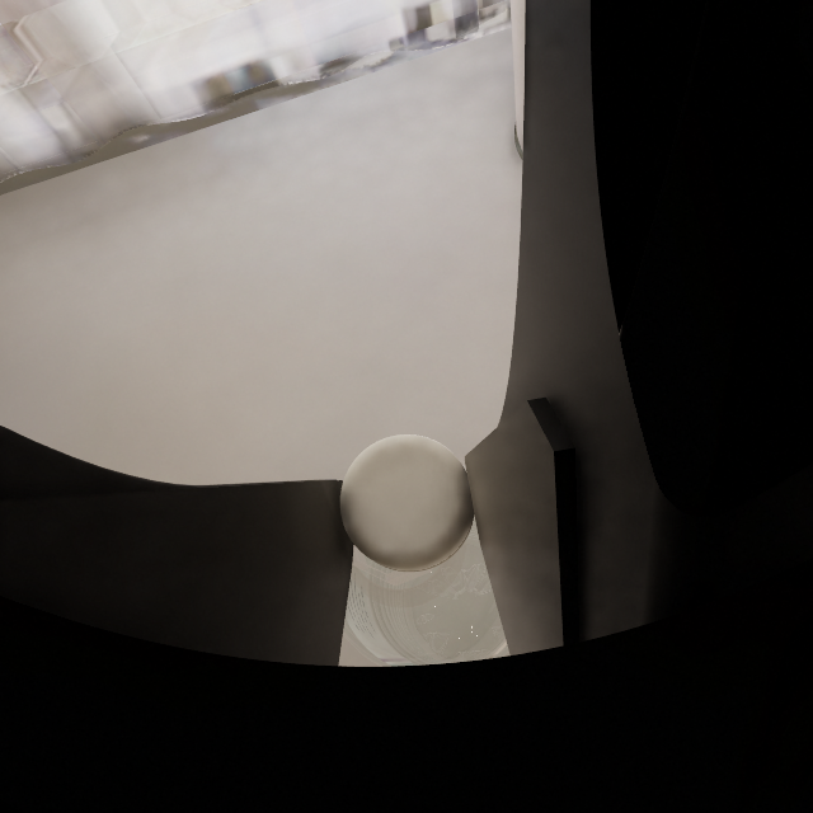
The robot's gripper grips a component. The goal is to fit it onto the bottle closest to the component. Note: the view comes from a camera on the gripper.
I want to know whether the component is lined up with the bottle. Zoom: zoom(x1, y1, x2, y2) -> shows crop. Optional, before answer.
zoom(290, 370, 530, 610)
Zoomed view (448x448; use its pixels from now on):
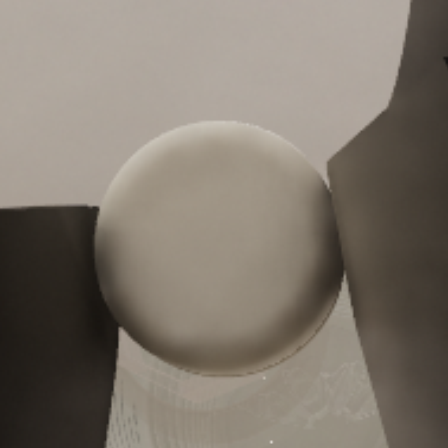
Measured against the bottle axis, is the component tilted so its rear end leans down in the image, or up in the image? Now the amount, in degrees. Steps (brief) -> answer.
Leading end at (226, 253)
10 mm back along its center line: (215, 240)
If it were straight, that would be at (209, 232)
The difference has a component of 8.8 px down in the image
At about 8.82 px/mm, that's 8.8 / 8.82 = 1.0 mm
Its rear end leans asin(1.0 / 10) = 6° that way, so its leading end points up in the image
Answer: Down, 6 degrees
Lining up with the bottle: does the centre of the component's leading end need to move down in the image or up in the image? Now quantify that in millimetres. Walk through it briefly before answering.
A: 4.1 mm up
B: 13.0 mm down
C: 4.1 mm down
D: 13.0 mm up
Leading end at (226, 253), bottle at (187, 294)
Gap along the axis ≈ 3.1 mm
Pushed straight on, it lands at (231, 259)
Its miss has a component of 33.0 px up in the image
Scale that way ≈ 8.12 px/mm
Offset = 33.0 / 8.12 = 4.1 mm
Answer: C
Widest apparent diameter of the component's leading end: 240 px
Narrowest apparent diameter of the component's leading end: 233 px
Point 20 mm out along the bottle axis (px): (144, 255)
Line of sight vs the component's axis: 11 degrees
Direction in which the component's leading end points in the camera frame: [0.13, 0.32, 0.94]
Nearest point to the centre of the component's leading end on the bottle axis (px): (181, 289)
